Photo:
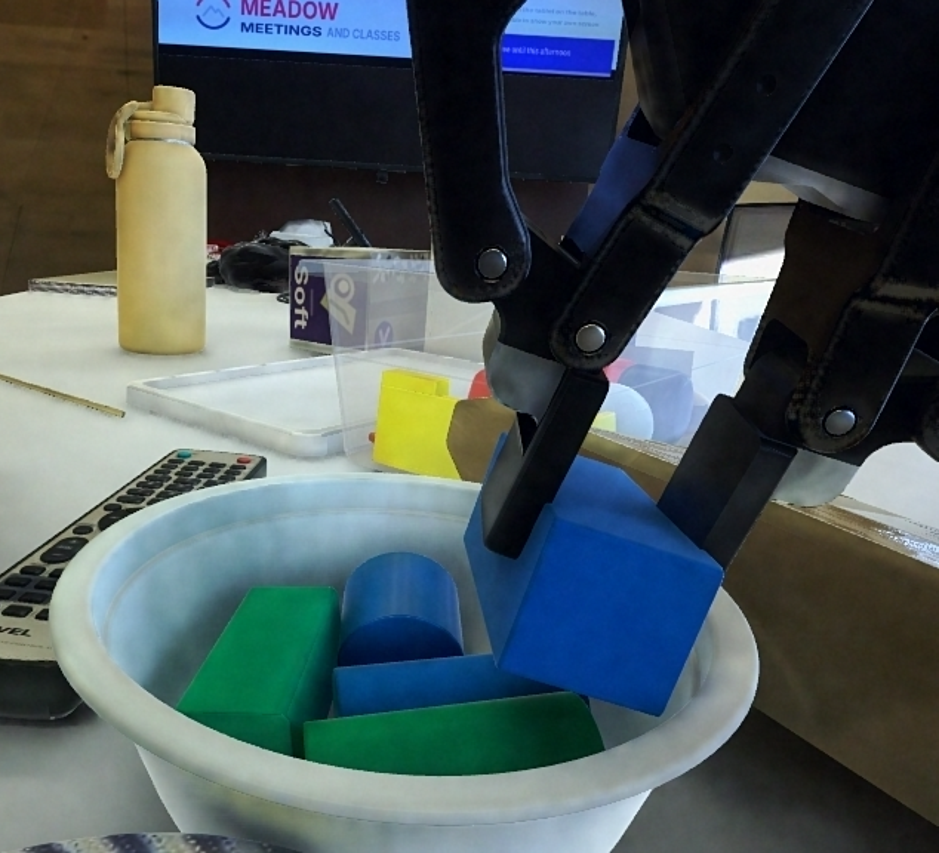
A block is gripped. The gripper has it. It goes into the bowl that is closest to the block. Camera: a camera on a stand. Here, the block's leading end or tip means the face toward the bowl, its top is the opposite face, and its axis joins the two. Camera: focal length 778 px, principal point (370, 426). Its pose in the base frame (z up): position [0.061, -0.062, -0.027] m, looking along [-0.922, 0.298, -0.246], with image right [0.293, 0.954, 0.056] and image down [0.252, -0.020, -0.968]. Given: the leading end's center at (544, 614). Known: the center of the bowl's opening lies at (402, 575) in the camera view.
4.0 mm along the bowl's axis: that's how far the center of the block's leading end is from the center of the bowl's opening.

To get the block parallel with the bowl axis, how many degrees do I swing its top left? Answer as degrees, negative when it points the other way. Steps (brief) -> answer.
Leading end at (544, 614)
20 mm back along its center line: (578, 528)
If it were straight, that would be at (555, 524)
The difference has a component of 24.7 px right
At about 5.09 px/mm, that's 24.7 / 5.09 = 4.9 mm
Its top leans asin(4.9 / 20) = 14° that way, so its leading end points left
Answer: 14

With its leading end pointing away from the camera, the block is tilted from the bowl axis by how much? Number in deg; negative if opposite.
-3

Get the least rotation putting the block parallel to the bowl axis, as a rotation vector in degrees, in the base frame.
[14, -4, 0]

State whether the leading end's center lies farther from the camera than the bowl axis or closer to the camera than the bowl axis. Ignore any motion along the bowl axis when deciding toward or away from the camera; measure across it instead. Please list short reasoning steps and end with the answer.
Leading end at (544, 614), bowl at (402, 575)
Gap along the axis ≈ 4.0 mm
Pushed straight in, it lands at (541, 631)
Its miss has a component of 38.0 px closer to the camera
Scale that way ≈ 2.02 px/mm
Offset = 38.0 / 2.02 = 18.8 mm
Answer: closer

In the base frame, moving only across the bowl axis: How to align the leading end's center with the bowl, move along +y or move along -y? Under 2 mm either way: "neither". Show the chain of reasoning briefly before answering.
Move right ≈ -31.8 mm, along [0.45, 0.90, 0.00]
Move farther from the camera ≈ 18.8 mm, along [-0.90, 0.45, 0.00]
y: -31.8 × 0.9 + 18.8 × 0.45 = -20.2 mm
Answer: -y

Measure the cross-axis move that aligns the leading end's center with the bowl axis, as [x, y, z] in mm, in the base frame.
[-31.0, -20.1, 0.0]

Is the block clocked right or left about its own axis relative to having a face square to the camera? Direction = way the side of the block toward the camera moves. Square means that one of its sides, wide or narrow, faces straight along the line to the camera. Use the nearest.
right
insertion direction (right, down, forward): [-0.06, 0.97, 0.25]
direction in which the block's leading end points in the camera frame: [-0.30, 0.93, 0.23]
